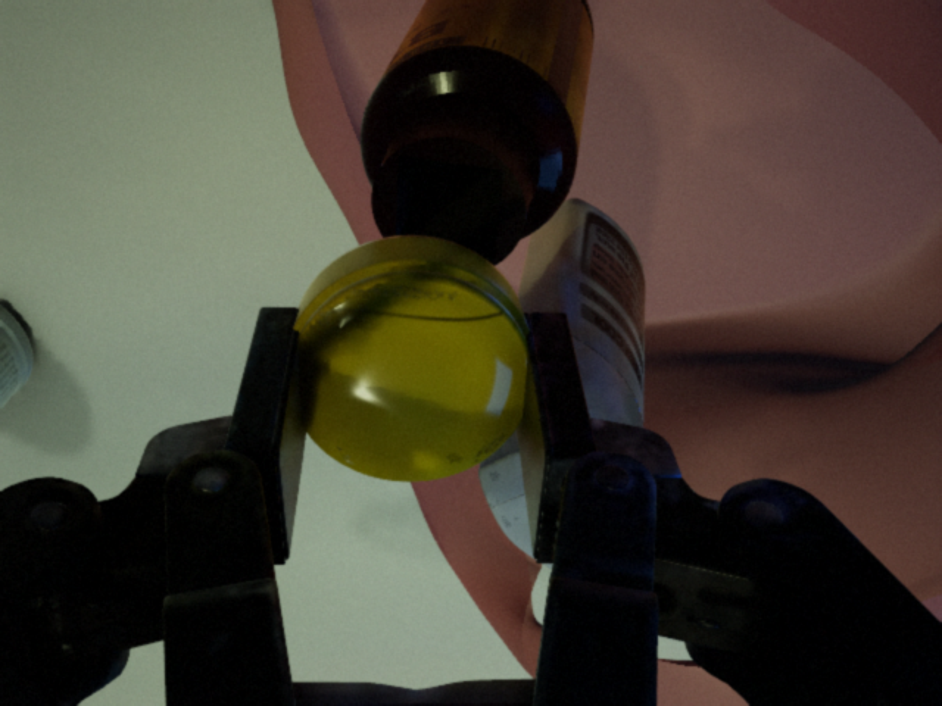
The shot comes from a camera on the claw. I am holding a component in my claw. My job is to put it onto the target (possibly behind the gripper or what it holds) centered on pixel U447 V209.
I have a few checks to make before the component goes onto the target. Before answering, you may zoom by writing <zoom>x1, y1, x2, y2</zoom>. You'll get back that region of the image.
<zoom>130, 0, 620, 490</zoom>
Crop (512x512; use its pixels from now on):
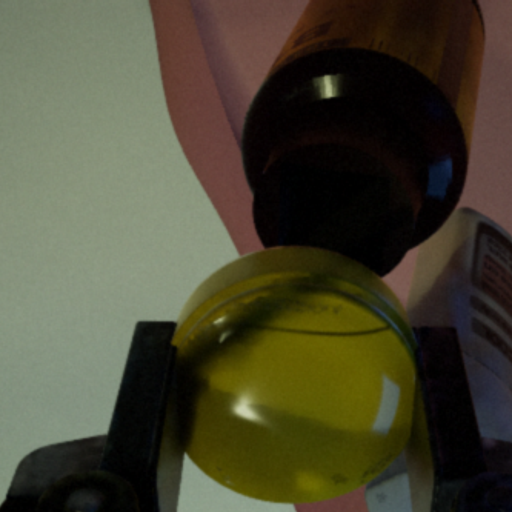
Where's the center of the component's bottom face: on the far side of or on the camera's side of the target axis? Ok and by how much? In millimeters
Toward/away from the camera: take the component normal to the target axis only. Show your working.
Leading end at (293, 357), target at (332, 219)
Gap along the axis ≈ 39.9 mm
Pushed straight on, it lands at (333, 236)
Its miss has a component of 16.2 px away from the camera
Scale that way ≈ 4.44 px/mm
Offset = 16.2 / 4.44 = 3.6 mm
Answer: 3.6 mm to the far side
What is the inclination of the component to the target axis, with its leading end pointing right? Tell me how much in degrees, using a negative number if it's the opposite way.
-10
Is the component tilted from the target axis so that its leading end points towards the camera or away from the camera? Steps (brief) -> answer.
Leading end at (293, 357)
10 mm back along its center line: (294, 389)
If it were straight, that would be at (281, 395)
The difference has a component of 8.7 px towards the camera
At about 4.84 px/mm, that's 8.7 / 4.84 = 1.8 mm
Its back end leans asin(1.8 / 10) = 10° that way, so its leading end points away from the camera
Answer: Away
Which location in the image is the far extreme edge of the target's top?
(311, 284)
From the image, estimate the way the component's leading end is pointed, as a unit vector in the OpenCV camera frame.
[-0.07, -0.51, 0.86]
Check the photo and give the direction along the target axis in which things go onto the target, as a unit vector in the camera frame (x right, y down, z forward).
[0.15, -0.60, 0.79]
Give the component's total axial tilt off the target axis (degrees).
14
